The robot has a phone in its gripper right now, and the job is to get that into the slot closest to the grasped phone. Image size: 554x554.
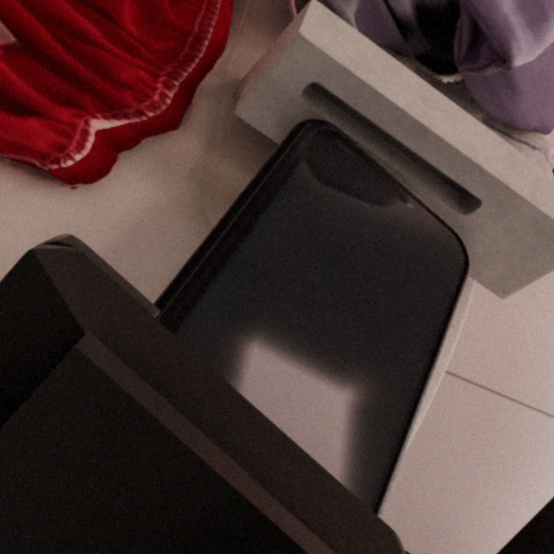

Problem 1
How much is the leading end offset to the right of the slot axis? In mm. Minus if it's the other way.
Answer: 1.1

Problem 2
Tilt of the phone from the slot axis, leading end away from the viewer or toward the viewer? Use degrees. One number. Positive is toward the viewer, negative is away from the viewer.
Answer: 0

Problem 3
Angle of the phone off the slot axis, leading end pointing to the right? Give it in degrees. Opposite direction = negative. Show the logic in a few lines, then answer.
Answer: Leading end at (390, 181)
50 mm back along its center line: (342, 268)
If it were straight, that would be at (377, 276)
The difference has a component of 35.7 px to the left
At about 3.15 px/mm, that's 35.7 / 3.15 = 11.3 mm
Its rear end leans asin(11.3 / 50) = 13° that way, so its leading end points to the right
Answer: 13

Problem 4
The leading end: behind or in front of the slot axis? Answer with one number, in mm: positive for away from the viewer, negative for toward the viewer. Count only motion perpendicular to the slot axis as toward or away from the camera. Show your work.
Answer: Leading end at (390, 181), slot at (392, 151)
Gap along the axis ≈ 11.5 mm
Pushed straight in, it lands at (393, 163)
Its miss has a component of 11.4 px away from the viewer
Scale that way ≈ 2.1 px/mm
Offset = 11.4 / 2.1 = 5.4 mm
Answer: 5.4
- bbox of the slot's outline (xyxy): [295, 78, 485, 218]
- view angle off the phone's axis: 40°
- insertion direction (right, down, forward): [0.27, -0.63, 0.73]
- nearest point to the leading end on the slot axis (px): (389, 169)
